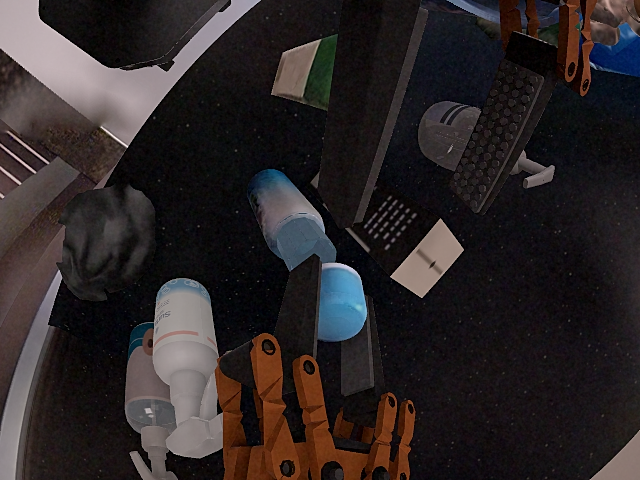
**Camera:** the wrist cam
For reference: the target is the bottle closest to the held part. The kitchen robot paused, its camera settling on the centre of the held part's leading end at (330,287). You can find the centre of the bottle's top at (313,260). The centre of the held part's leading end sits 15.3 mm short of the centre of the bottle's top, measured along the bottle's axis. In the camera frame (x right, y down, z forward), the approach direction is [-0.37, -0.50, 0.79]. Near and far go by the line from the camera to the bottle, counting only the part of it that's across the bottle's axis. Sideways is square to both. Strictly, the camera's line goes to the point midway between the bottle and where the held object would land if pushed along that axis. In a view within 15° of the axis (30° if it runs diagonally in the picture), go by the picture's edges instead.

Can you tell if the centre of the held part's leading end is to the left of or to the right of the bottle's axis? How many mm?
Right, 0.3 mm

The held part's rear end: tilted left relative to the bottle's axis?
Yes

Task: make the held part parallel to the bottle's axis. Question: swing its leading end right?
No

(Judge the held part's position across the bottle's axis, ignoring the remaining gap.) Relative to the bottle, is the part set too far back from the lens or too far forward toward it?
Too far back from the lens, 13.1 mm.

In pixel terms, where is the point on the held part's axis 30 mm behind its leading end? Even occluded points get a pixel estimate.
(333,324)

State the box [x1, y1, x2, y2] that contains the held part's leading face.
[299, 262, 361, 308]

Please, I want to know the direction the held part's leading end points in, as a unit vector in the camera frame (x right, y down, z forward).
[-0.02, -0.55, 0.83]

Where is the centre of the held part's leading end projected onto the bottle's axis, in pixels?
(322,274)

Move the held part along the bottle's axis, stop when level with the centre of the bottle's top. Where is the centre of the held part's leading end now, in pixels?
(321,272)
